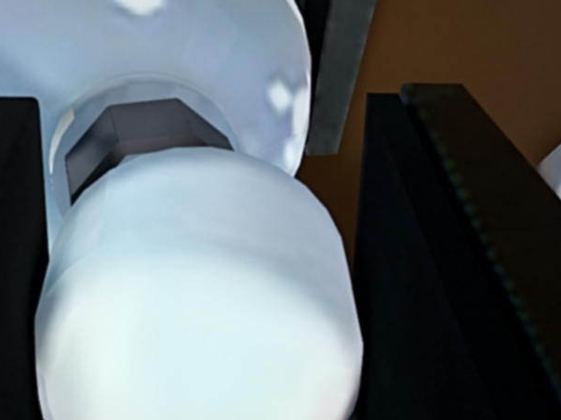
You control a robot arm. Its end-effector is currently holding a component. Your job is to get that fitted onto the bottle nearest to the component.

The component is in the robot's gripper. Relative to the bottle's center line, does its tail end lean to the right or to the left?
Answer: left

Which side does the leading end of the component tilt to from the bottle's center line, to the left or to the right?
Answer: right

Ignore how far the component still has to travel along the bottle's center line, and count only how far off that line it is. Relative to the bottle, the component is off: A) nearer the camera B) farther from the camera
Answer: A

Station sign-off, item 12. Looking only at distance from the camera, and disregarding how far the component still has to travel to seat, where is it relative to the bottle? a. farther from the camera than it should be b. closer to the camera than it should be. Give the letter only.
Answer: b
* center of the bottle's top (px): x=163, y=219
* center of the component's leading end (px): x=198, y=283
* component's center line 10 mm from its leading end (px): x=196, y=361
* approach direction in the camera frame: [-0.20, -0.48, 0.86]
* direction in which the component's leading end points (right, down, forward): [-0.01, -0.51, 0.86]
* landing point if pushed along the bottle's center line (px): x=159, y=172
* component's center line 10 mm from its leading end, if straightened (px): x=224, y=356
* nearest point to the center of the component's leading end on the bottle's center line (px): x=201, y=337
